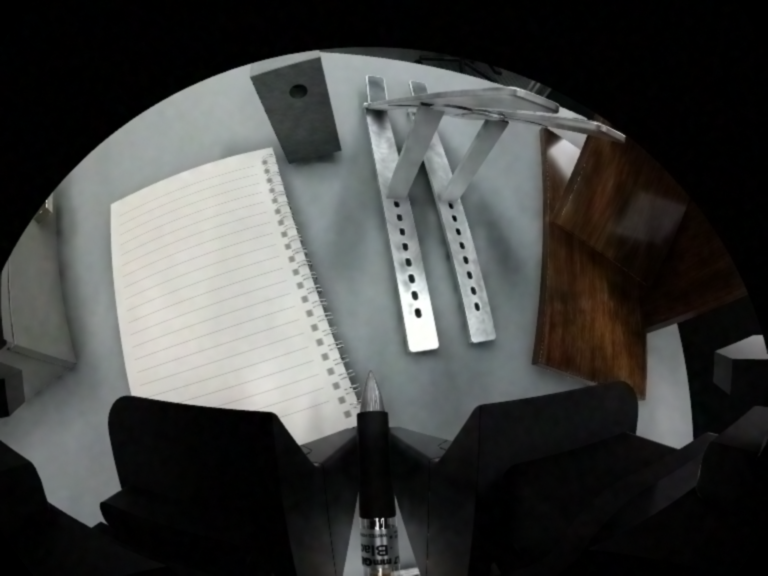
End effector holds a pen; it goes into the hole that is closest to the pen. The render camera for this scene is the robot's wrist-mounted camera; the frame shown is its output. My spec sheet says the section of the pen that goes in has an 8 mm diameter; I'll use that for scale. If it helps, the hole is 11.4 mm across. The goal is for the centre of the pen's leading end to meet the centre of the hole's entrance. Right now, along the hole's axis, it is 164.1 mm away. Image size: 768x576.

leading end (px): (370, 370)
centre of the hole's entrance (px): (298, 91)
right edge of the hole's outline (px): (307, 90)
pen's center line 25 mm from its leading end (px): (373, 436)
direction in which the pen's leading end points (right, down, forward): [-0.06, -0.82, 0.58]
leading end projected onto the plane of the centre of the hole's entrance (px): (313, 87)
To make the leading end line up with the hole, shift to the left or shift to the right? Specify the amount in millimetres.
9.5 mm left
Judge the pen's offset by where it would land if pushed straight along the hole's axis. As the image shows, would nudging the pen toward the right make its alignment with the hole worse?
Yes
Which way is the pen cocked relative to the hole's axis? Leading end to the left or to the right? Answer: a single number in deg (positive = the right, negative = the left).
10.7
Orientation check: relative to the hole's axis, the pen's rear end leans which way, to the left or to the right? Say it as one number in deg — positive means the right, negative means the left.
-10.7
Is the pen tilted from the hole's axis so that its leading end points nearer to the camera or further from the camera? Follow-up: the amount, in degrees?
17.6° further
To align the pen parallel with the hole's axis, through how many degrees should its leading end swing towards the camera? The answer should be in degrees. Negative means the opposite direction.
17.6
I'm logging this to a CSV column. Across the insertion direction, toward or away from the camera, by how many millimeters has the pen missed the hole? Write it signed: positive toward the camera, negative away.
1.5
